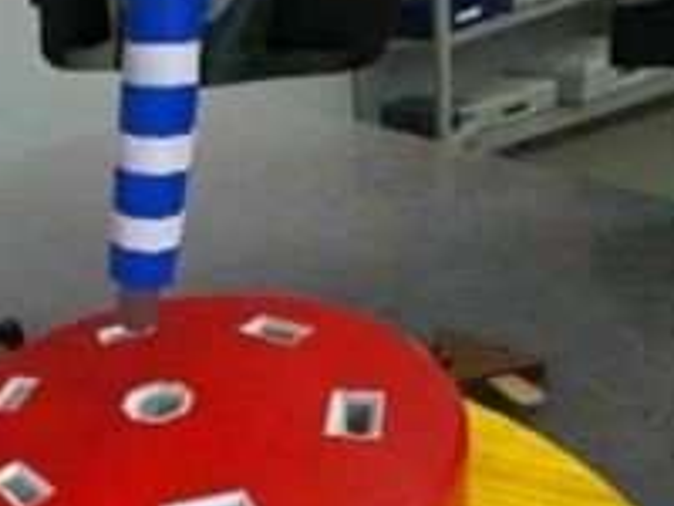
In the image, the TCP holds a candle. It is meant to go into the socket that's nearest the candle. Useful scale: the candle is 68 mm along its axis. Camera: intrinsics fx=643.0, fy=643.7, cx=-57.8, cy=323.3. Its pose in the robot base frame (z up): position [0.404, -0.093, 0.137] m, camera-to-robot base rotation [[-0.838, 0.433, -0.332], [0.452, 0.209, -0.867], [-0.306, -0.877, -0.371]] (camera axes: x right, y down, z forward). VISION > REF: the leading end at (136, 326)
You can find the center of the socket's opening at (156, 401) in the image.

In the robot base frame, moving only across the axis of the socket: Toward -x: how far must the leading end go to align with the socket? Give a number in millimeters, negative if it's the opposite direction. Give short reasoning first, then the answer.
Move to the right ≈ 0.8 mm, along [-0.78, 0.63, 0.00]
Move further from the camera ≈ 2.6 mm, along [-0.63, -0.78, 0.00]
x: 0.8 × -0.78 + 2.6 × -0.63 = -2.3 mm
Final answer: 2.3

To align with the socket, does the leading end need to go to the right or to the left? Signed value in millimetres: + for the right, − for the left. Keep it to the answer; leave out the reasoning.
0.8

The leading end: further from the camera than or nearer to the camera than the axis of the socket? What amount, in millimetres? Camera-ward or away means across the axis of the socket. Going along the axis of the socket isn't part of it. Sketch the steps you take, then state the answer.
Leading end at (136, 326), socket at (156, 401)
Gap along the axis ≈ 19.9 mm
Pushed straight in, it lands at (154, 408)
Its miss has a component of 6.7 px nearer to the camera
Scale that way ≈ 2.62 px/mm
Offset = 6.7 / 2.62 = 2.6 mm
Final answer: nearer, 2.6 mm

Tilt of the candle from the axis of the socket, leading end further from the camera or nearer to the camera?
further

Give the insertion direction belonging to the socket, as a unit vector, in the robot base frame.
[0.00, 0.00, -1.00]

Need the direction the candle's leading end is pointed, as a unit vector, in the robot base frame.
[0.15, -0.23, -0.96]

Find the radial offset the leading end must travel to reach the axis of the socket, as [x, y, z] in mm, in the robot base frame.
[-2.2, -1.5, 0.0]

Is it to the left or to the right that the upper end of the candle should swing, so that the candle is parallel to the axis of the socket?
left

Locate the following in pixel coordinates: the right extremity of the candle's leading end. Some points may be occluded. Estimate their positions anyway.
(152, 326)

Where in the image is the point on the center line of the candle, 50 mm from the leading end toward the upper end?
(163, 59)

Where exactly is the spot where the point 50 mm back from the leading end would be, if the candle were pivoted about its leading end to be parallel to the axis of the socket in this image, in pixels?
(79, 70)
